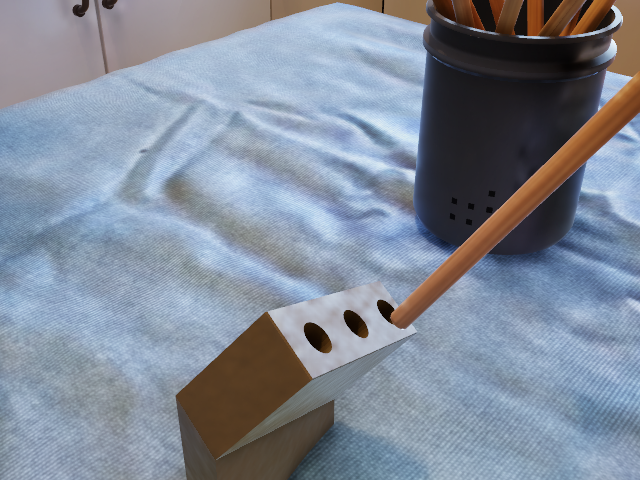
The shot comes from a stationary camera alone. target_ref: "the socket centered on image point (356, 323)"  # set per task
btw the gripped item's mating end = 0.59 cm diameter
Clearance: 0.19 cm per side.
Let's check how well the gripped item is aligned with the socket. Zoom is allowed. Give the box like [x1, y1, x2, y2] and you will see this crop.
[270, 240, 480, 450]
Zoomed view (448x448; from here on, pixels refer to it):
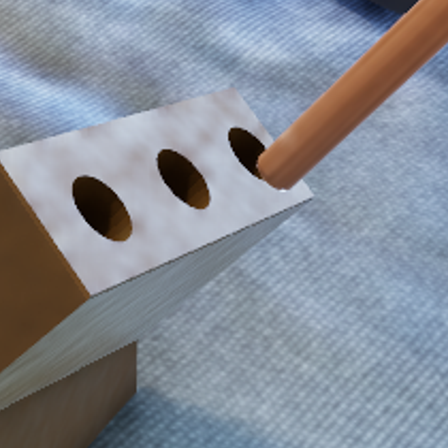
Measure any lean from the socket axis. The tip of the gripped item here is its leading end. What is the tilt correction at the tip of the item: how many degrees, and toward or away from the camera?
8° away from the camera
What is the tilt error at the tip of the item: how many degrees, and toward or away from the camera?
8° toward the camera
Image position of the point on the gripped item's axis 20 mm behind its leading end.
(380, 71)
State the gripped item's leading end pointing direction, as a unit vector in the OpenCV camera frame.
[-0.66, 0.69, 0.30]
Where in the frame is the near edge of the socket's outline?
(169, 189)
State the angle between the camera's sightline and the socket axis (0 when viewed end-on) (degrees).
62
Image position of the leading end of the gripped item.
(268, 179)
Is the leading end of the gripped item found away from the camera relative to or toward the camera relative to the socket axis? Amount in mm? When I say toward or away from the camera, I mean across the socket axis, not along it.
4.7 mm toward
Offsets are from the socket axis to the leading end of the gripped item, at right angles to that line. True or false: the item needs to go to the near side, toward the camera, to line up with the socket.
False
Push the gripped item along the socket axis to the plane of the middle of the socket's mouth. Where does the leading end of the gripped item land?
(204, 231)
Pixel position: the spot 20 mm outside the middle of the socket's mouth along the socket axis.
(289, 89)
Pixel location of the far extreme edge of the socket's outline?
(197, 168)
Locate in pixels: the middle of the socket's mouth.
(183, 179)
